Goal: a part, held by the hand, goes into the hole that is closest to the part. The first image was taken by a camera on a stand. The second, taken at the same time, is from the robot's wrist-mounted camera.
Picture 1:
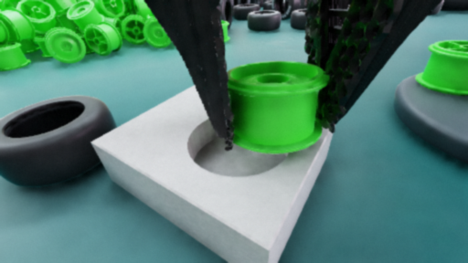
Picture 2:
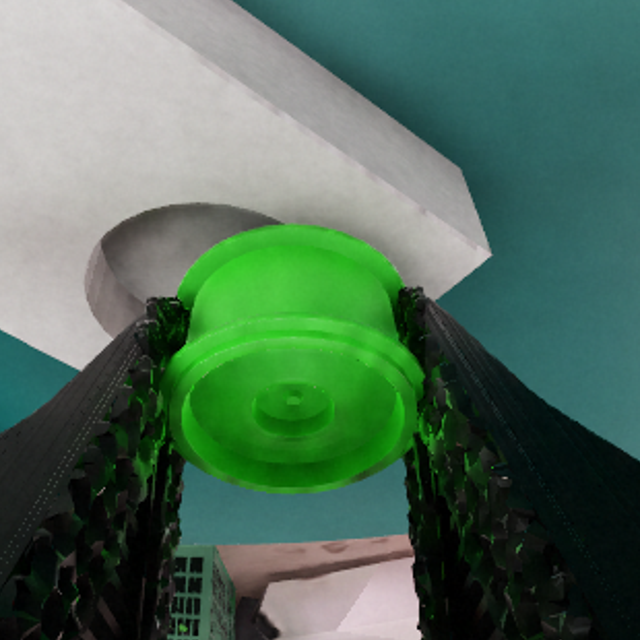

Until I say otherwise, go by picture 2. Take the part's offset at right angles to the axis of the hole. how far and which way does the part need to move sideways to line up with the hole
12.4 mm left

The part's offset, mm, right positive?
12.4 mm

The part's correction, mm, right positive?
-12.4 mm

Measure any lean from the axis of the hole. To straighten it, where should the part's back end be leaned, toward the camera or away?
It should be leaned away from the camera.
